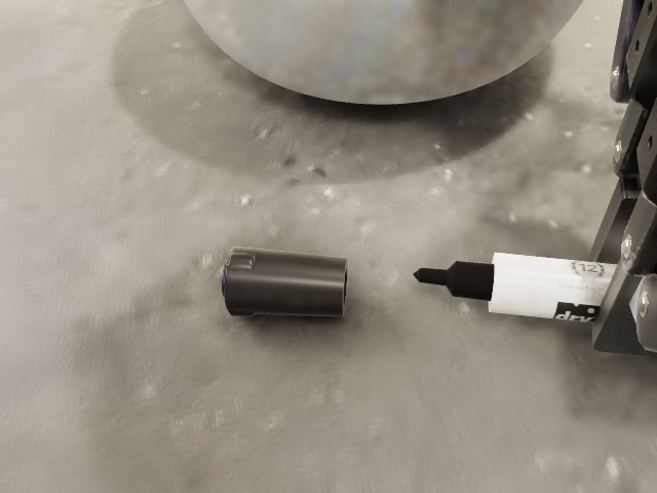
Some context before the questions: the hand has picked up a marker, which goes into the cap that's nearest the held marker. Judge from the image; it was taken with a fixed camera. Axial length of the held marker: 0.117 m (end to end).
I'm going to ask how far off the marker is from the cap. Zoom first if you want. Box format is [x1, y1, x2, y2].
[320, 150, 550, 380]
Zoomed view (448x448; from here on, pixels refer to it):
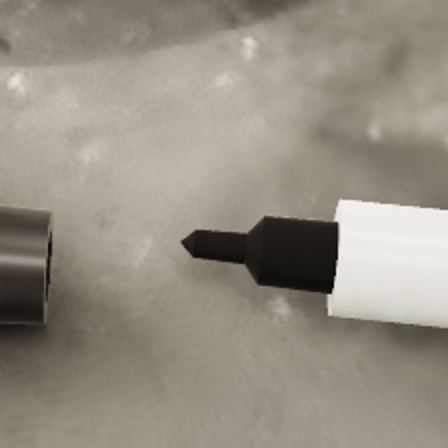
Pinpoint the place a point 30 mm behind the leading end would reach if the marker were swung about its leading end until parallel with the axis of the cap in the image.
[401, 256]
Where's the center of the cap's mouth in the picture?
[48, 267]
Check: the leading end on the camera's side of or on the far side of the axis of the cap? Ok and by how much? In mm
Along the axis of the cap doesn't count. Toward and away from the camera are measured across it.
Unclear from this view: probably between 15.0 mm to the camera's side and 5.0 mm to the far side. A closer look or another angle would help.
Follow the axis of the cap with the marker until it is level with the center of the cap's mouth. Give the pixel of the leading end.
[49, 233]
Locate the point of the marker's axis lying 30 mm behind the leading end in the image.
[402, 264]
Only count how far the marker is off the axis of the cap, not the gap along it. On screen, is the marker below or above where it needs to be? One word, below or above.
above
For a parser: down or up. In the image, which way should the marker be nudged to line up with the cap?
down
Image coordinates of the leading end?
[179, 241]
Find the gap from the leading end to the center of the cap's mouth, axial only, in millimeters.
18.0 mm
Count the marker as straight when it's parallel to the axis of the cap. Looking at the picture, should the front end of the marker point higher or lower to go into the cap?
lower
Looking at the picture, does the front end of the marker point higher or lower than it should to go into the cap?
higher
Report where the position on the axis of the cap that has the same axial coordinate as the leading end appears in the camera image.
[176, 275]
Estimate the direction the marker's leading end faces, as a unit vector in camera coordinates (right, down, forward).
[-0.99, -0.10, 0.13]
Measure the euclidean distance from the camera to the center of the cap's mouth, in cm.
20.6 cm
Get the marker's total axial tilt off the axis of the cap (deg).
3.6°
